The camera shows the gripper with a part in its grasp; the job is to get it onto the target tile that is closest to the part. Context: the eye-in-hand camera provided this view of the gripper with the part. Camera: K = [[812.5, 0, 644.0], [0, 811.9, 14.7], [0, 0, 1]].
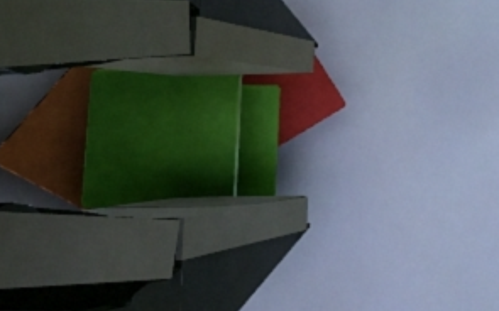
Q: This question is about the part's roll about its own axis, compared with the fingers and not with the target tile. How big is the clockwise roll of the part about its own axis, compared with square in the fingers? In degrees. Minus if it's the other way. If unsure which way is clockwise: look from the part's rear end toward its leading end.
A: 0

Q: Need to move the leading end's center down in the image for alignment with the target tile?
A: Yes

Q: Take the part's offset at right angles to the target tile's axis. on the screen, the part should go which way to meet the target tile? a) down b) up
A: a

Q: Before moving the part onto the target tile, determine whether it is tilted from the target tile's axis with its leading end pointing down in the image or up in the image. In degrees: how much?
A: Can't tell exactly from this view: somewhere between 10 deg up and 18 deg down. A closer look or another angle would help.
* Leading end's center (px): [167, 136]
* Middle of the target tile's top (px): [211, 145]
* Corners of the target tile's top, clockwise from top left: [143, 83], [280, 84], [275, 204], [134, 211]
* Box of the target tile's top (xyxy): [134, 83, 280, 211]
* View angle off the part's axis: 15 deg
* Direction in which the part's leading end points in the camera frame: [-0.25, 0.14, 0.96]
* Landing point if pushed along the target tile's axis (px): [169, 137]
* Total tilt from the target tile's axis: 14 deg
